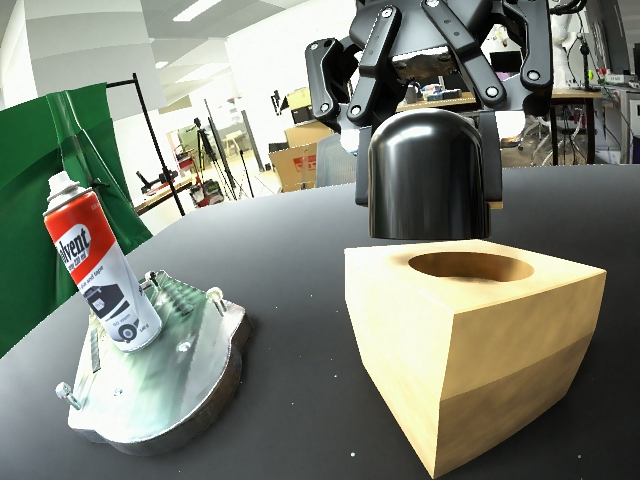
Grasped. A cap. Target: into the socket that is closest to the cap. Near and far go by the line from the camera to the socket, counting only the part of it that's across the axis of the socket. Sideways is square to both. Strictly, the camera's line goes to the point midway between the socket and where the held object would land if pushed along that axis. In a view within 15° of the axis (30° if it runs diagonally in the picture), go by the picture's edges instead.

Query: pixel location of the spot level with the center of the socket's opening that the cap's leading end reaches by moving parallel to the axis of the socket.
(428, 261)
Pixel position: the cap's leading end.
(429, 236)
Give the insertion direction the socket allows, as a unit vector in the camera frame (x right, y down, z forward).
[0.02, 0.99, 0.15]
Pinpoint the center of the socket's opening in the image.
(471, 264)
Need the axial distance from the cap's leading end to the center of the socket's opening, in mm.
10.9 mm
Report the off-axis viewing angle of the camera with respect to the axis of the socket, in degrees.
77°
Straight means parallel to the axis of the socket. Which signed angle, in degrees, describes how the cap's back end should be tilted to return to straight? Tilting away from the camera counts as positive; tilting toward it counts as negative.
-4°
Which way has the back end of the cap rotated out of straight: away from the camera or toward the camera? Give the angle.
Away from the camera, 4°
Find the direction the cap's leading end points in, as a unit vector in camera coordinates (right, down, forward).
[0.02, 1.00, 0.07]
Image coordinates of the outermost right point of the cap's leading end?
(490, 236)
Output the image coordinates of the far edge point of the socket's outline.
(468, 251)
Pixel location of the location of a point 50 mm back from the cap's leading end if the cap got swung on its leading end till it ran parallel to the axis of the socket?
(427, 118)
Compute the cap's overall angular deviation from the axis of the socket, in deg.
5°
